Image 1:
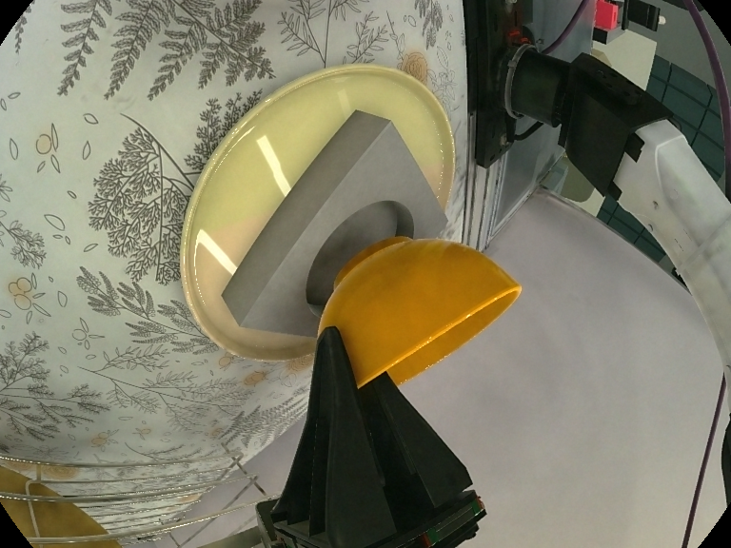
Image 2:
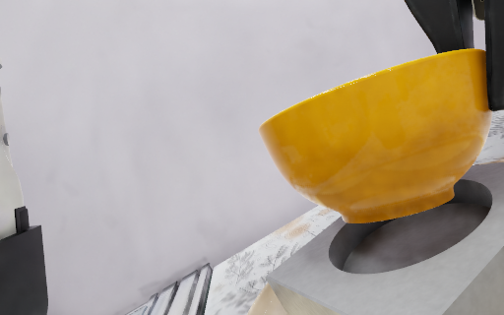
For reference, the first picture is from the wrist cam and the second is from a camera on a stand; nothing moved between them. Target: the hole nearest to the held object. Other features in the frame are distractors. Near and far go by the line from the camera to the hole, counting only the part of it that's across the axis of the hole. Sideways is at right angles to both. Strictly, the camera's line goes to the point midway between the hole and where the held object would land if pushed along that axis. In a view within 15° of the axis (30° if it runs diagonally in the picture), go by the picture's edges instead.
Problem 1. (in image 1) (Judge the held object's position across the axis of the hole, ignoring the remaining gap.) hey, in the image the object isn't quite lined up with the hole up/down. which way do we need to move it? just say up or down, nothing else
down
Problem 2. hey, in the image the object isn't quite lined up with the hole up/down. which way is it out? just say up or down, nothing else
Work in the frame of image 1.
up
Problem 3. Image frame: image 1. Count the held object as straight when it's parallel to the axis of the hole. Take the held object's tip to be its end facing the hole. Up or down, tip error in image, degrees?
Up 16°
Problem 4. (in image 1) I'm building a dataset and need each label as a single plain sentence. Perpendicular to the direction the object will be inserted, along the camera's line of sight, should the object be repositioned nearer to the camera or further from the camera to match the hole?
It should be repositioned further from the camera.
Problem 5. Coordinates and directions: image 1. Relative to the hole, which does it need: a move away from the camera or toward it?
away
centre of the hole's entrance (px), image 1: (365, 265)
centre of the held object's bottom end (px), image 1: (376, 269)
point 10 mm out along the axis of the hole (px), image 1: (377, 274)
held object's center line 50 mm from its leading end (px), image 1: (423, 343)
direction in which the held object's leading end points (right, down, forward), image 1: [-0.48, -0.76, 0.44]
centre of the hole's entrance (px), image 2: (401, 221)
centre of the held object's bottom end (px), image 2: (395, 207)
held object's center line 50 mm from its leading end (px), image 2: (366, 113)
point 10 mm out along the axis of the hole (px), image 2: (392, 205)
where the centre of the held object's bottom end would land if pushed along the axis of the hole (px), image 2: (405, 224)
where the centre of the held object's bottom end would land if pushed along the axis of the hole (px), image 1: (364, 260)
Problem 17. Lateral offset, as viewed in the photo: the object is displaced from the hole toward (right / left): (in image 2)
Right
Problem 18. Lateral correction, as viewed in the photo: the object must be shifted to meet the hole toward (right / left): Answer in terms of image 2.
Left
